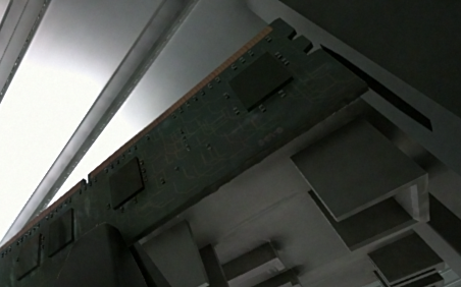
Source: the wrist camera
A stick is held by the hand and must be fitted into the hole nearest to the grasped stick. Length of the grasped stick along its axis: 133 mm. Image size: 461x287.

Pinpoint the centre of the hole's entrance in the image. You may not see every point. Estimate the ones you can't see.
(366, 79)
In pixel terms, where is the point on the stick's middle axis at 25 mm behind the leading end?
(204, 131)
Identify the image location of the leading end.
(316, 46)
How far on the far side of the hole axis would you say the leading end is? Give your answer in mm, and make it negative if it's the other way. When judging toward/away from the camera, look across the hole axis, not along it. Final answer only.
-3
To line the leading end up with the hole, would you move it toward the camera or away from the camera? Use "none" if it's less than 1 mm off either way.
Away
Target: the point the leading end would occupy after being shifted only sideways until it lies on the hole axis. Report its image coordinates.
(346, 93)
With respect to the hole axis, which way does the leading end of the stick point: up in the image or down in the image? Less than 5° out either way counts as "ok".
ok
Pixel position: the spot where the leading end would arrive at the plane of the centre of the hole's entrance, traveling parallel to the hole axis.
(337, 30)
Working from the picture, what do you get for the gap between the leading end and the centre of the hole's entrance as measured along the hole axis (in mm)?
4 mm
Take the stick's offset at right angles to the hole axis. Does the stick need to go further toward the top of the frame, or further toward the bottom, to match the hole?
Further toward the bottom
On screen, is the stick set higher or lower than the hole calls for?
higher
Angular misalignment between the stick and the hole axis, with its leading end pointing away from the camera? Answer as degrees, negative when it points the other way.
0
